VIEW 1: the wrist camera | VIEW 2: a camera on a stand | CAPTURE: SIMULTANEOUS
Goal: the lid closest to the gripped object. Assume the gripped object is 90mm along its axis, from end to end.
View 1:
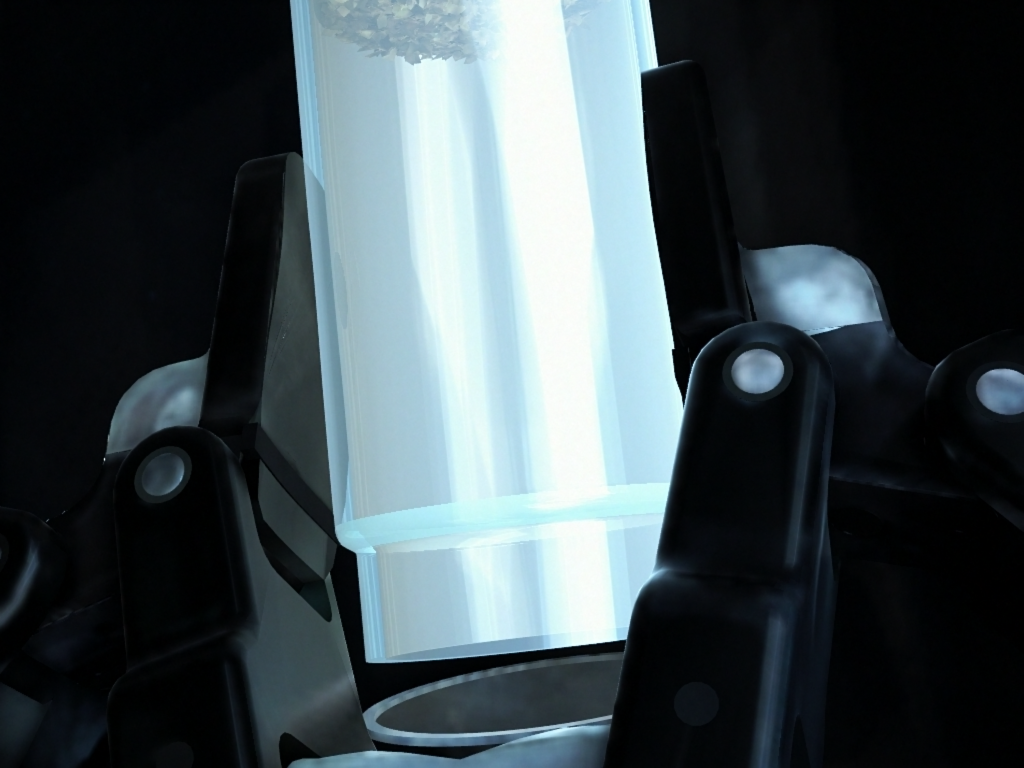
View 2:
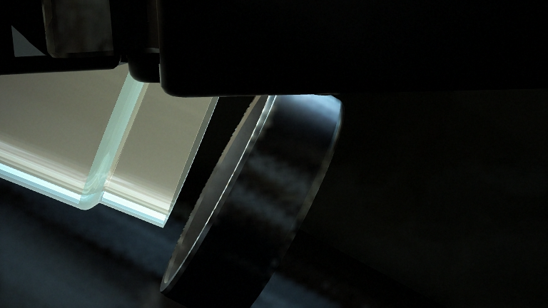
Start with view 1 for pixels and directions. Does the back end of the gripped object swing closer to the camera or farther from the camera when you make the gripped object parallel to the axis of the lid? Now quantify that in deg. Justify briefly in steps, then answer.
Leading end at (540, 642)
50 mm back along its center line: (490, 210)
If it were straight, that would be at (475, 201)
The difference has a component of 9.1 px farther from the camera
At about 1.87 px/mm, that's 9.1 / 1.87 = 4.9 mm
Its back end leans asin(4.9 / 50) = 6° that way, so its leading end points closer to the camera
Answer: 6° closer
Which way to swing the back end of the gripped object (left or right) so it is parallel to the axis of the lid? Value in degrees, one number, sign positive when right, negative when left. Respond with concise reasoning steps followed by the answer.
Leading end at (540, 642)
50 mm back along its center line: (490, 210)
If it were straight, that would be at (475, 201)
The difference has a component of 13.1 px right
At about 8.65 px/mm, that's 13.1 / 8.65 = 1.5 mm
Its back end leans asin(1.5 / 50) = 2° that way, so its leading end points left
Answer: -2
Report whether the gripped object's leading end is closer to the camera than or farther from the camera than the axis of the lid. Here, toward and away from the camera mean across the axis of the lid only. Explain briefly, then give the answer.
View 1: leading end at (540, 642), lid at (547, 690)
View 2: leading end at (204, 125), lid at (218, 179)
Let g be the gap along the axis, d the offset away from view 1's camera, and s the offset to the right in view 1
s ≈ -0.1 mm
In view 1 it looks 5.2 mm out along the axis: 0.98 g + 0.18 d = 5.2
In view 2 it looks -7.2 mm across the axis (down is positive): 1.0 d + 0.08 s = -7.2
Solving: g = 6.6 mm, d = -7.2 mm
Answer: closer
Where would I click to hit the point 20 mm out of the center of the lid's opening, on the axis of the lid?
(522, 519)
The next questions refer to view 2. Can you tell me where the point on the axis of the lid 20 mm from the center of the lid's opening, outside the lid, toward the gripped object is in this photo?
(116, 125)
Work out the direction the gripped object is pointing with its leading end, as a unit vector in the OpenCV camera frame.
[0.92, 0.38, 0.09]
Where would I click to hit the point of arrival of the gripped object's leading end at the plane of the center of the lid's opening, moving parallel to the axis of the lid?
(238, 143)
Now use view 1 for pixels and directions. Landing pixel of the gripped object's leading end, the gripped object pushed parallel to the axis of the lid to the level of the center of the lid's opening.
(548, 702)
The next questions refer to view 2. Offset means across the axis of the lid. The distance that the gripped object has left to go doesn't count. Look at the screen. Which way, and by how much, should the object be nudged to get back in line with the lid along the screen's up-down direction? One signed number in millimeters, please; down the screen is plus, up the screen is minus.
+7.2 mm
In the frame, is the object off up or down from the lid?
up
